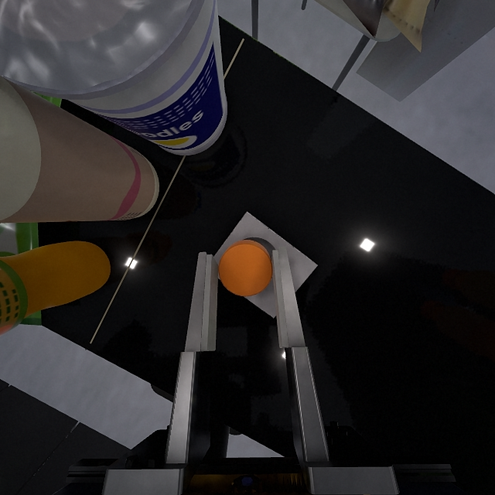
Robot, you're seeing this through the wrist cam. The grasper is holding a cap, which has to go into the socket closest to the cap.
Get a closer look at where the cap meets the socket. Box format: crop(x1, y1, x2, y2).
crop(200, 210, 310, 320)
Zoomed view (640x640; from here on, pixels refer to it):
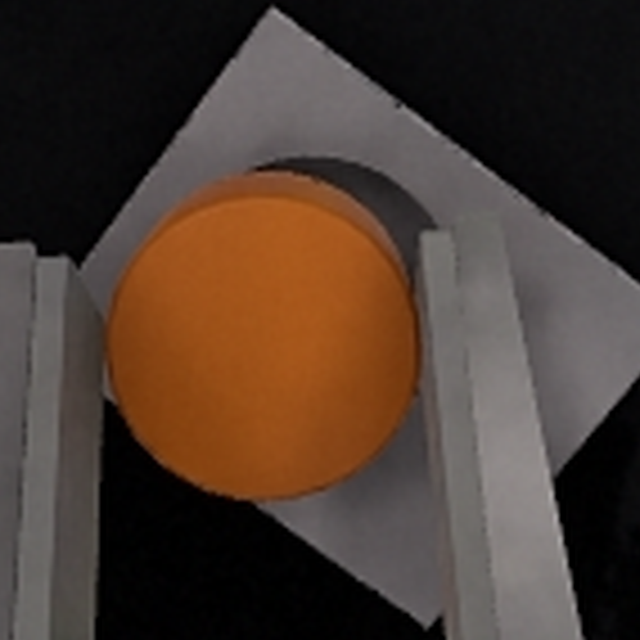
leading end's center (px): [269, 311]
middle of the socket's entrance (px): [312, 300]
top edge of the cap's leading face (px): [269, 170]
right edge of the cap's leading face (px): [411, 312]
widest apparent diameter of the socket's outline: 289 px
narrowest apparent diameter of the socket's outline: 280 px
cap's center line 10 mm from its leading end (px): [265, 333]
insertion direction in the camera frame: [0.04, -0.15, 0.99]
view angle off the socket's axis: 13 degrees
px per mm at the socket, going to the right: 8.0
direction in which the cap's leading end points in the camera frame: [0.04, -0.15, 0.99]
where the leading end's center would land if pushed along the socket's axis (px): [273, 288]
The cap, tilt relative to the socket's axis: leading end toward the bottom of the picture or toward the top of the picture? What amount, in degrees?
0 degrees
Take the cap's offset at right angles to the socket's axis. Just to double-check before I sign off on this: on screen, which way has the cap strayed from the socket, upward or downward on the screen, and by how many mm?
Upward, 1.5 mm
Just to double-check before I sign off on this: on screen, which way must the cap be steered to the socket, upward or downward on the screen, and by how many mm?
Downward, 1.5 mm
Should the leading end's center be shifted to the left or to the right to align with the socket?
right
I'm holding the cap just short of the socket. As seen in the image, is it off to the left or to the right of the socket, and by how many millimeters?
To the left, 4.8 mm
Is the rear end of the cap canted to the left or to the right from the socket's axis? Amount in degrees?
0 degrees
